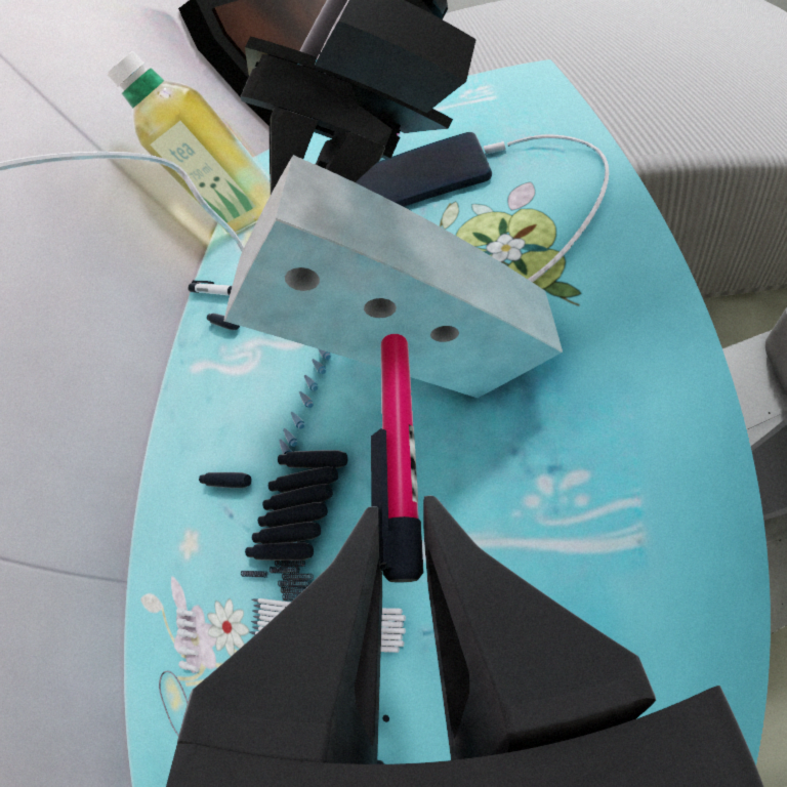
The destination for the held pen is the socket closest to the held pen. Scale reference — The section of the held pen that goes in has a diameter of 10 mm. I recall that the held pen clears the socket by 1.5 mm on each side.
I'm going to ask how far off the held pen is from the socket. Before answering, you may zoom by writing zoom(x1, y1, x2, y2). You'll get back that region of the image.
zoom(290, 240, 500, 450)
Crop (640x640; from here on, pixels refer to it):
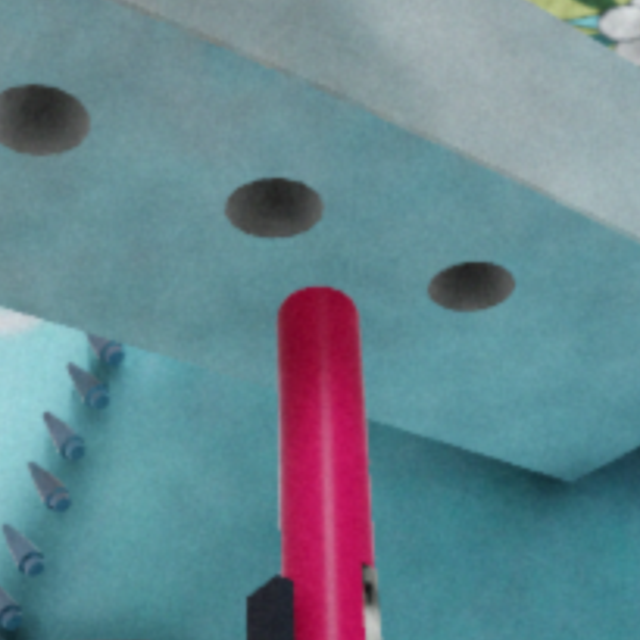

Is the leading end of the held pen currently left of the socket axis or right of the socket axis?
right

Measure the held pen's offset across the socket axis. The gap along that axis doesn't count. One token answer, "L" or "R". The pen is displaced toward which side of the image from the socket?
R

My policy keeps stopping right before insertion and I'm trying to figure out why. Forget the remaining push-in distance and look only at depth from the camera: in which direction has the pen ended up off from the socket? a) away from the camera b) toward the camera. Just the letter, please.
b

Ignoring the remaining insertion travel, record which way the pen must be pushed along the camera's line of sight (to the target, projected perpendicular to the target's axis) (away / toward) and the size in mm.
Away, 1.9 mm

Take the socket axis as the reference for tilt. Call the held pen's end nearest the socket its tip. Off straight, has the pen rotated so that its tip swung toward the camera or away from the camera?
Away from the camera

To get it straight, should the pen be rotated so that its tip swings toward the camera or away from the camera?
Toward the camera

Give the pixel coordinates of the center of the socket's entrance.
[274, 209]

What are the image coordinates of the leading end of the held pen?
[317, 311]

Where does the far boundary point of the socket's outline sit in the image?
[275, 238]

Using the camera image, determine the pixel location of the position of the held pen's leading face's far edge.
[317, 338]

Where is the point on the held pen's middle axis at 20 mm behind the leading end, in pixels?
[322, 446]

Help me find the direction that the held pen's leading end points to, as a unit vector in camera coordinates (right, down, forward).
[-0.03, -0.83, 0.56]

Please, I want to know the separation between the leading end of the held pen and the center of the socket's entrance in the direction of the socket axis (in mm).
17.4

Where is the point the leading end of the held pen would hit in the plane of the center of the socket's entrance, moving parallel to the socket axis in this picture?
[313, 198]

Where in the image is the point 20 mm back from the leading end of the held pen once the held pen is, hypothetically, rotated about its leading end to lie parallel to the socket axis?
[323, 459]
